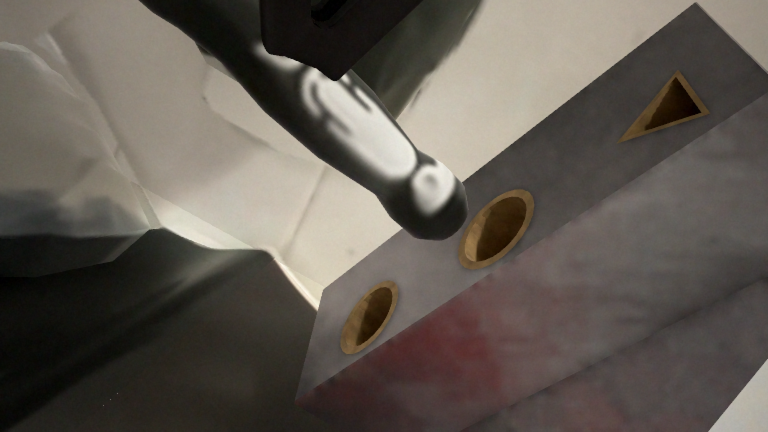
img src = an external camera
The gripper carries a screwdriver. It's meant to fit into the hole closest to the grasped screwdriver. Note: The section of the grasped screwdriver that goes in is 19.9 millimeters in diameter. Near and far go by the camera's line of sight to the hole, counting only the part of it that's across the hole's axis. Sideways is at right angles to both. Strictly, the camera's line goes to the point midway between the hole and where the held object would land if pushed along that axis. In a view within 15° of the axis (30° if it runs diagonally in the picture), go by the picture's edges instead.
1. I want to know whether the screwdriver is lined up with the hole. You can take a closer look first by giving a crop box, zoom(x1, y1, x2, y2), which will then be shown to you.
zoom(150, 10, 530, 390)
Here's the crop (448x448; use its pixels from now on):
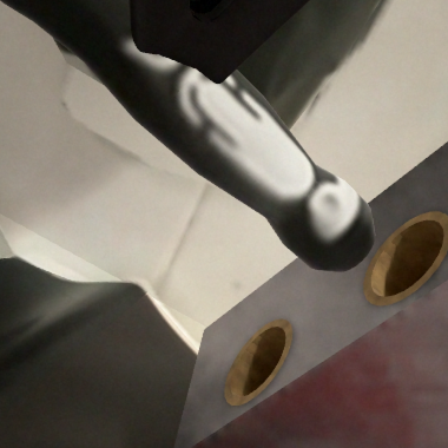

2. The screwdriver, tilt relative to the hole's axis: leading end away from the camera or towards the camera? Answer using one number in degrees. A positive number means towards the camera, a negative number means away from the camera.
-9

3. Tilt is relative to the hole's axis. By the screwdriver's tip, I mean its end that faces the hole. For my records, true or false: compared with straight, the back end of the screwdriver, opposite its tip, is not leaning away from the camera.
True

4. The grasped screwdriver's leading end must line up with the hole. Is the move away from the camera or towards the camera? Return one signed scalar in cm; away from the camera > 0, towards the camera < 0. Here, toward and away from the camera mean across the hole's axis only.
-0.33

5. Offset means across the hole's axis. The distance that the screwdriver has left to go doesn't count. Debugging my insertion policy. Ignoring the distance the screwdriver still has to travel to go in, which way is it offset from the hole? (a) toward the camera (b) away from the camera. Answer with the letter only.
b
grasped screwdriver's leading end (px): (351, 247)
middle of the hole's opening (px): (406, 257)
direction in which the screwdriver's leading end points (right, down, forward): [0.66, 0.57, 0.50]
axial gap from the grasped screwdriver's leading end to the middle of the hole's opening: 1.09 cm
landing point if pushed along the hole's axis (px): (382, 274)
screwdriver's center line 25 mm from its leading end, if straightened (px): (273, 181)
